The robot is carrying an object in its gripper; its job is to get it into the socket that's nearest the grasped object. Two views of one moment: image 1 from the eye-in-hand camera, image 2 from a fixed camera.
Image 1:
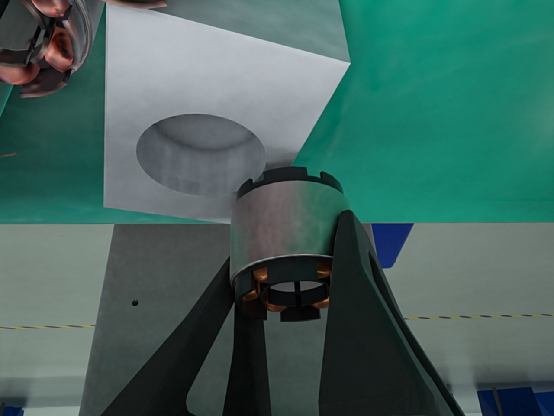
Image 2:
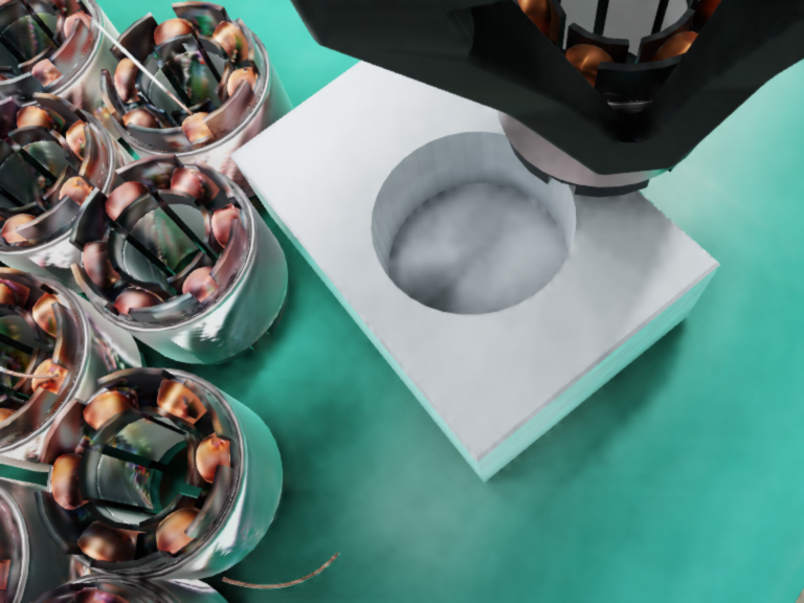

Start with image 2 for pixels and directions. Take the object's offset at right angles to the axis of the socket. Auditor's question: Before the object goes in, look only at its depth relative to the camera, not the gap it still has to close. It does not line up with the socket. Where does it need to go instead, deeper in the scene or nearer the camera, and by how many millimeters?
Nearer the camera, 21.3 mm
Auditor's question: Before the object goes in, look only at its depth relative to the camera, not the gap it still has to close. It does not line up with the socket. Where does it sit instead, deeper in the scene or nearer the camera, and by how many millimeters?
Deeper in the scene, 21.3 mm
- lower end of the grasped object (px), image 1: (289, 199)
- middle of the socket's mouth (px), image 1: (202, 159)
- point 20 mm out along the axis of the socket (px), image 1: (199, 206)
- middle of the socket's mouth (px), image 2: (471, 218)
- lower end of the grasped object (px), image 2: (598, 115)
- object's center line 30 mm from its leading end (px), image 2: (618, 17)
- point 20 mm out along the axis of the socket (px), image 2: (465, 173)
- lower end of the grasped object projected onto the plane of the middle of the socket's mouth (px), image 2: (593, 138)
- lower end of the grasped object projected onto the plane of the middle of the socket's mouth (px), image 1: (288, 179)
